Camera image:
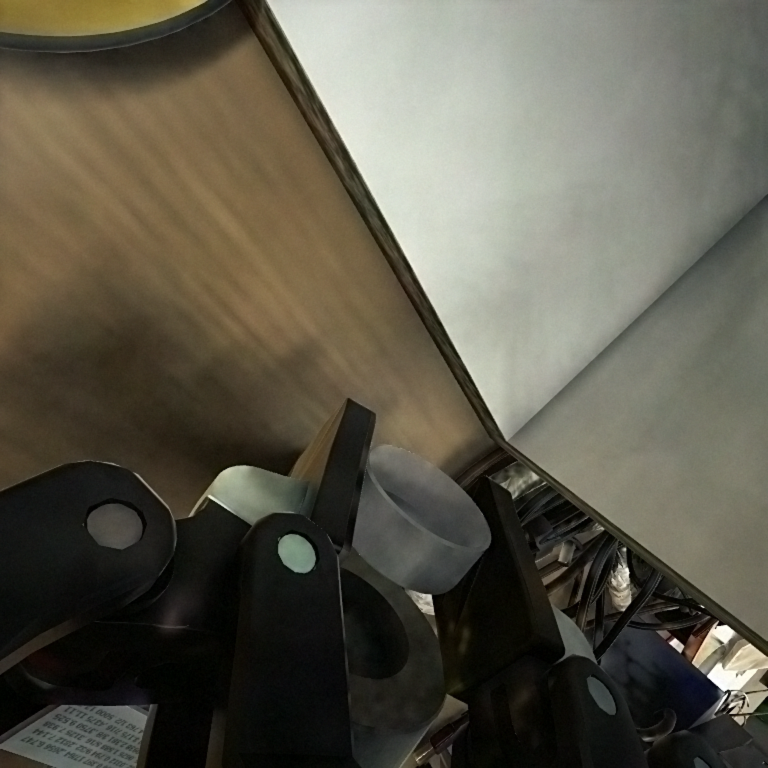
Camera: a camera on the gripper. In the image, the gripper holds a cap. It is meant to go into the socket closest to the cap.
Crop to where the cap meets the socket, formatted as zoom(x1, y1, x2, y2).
zoom(200, 430, 500, 730)
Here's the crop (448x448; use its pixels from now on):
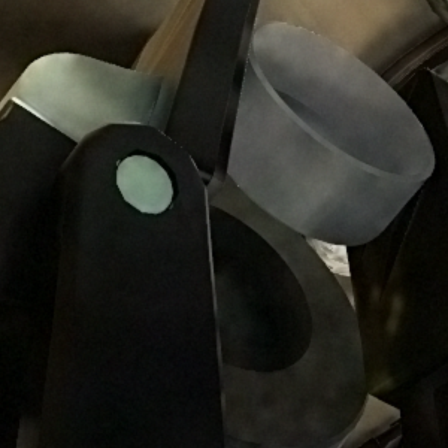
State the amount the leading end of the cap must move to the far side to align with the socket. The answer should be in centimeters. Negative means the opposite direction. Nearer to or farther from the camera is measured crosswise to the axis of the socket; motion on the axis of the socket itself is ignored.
-0.03
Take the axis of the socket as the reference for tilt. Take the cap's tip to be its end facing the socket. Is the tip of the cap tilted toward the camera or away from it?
away
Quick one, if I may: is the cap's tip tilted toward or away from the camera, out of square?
Away
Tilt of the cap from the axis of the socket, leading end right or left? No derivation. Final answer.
left
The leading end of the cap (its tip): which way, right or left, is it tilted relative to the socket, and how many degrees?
Left, 3.8°
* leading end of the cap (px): (292, 159)
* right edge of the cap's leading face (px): (380, 230)
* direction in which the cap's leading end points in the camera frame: [-0.54, 0.80, 0.27]
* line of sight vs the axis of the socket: 57.6°
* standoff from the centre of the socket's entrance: 1.86 cm
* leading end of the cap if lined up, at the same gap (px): (291, 160)
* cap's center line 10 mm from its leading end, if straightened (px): (332, 96)
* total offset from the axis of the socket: 0.03 cm
